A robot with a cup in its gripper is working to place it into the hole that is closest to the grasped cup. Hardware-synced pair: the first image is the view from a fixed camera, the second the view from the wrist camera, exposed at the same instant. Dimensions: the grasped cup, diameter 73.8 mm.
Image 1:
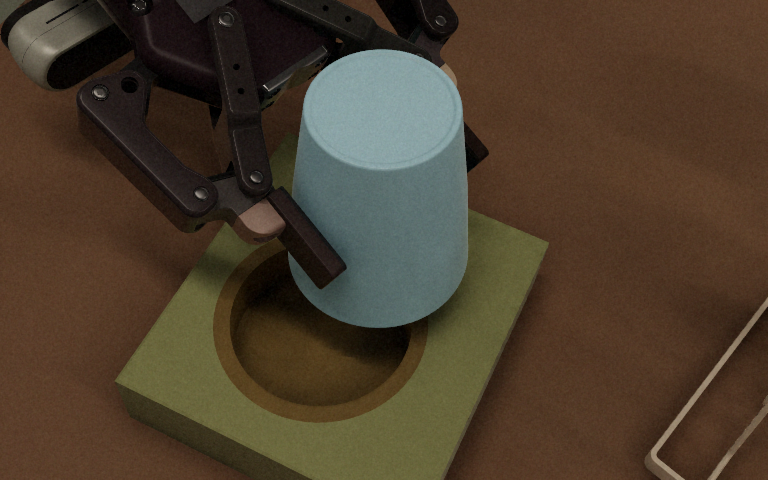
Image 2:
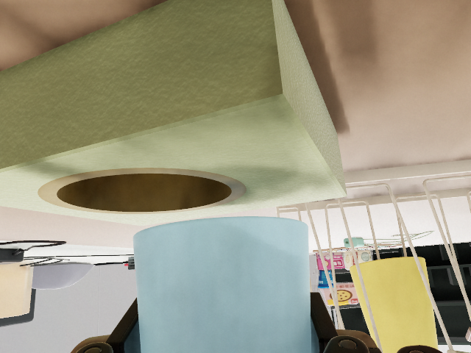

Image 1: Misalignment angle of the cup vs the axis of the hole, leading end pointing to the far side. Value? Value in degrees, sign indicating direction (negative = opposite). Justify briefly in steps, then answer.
If it were straight, the cup would be seen about 32° from end-on
It's seen about 34° from end-on
Its back end leans 34 - 32 = 2° to the far side, so its leading end points to the near side
=> -2
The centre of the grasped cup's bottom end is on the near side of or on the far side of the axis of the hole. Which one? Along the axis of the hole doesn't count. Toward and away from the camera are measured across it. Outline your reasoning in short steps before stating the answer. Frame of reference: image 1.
Image 1: leading end at (378, 249), hole at (321, 320)
Image 2: leading end at (221, 233), hole at (149, 196)
Let g be the gap along the axis, d the offset away from image 1's camera, and s the offset to the right in image 1
s ≈ 21.4 mm
In image 1 it looks 28.8 mm out along the axis: 0.46 g + 0.89 d - 0.05 s = 28.8
In image 2 it looks 16.4 mm out along the axis: 0.98 g - 0.19 d + 0.11 s = 16.4
Solving: g = 18.9 mm, d = 23.8 mm
=> far side
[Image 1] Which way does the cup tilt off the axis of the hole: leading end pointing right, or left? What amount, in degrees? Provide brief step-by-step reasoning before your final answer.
Leading end at (378, 249)
50 mm back along its center line: (381, 172)
If it were straight, that would be at (385, 176)
The difference has a component of 4.6 px left
At about 2.76 px/mm, that's 4.6 / 2.76 = 1.7 mm
Its back end leans asin(1.7 / 50) = 2° that way, so its leading end points right
=> right, 2°
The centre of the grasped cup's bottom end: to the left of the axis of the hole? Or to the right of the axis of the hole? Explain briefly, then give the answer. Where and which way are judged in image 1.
Leading end at (378, 249), hole at (321, 320)
Gap along the axis ≈ 19.2 mm
Pushed straight in, it lands at (375, 272)
Its miss has a component of 51.6 px right
Scale that way ≈ 2.41 px/mm
Offset = 51.6 / 2.41 = 21.4 mm
=> right
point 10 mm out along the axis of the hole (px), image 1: (321, 308)
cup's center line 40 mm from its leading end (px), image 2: (226, 334)
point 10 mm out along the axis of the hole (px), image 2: (149, 218)
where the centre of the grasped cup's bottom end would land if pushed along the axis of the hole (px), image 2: (218, 190)
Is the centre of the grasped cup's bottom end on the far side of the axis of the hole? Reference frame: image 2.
no
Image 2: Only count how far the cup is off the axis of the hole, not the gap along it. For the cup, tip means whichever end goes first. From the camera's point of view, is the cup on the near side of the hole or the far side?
The near side.
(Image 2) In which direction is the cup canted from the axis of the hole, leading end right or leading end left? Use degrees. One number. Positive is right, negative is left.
1
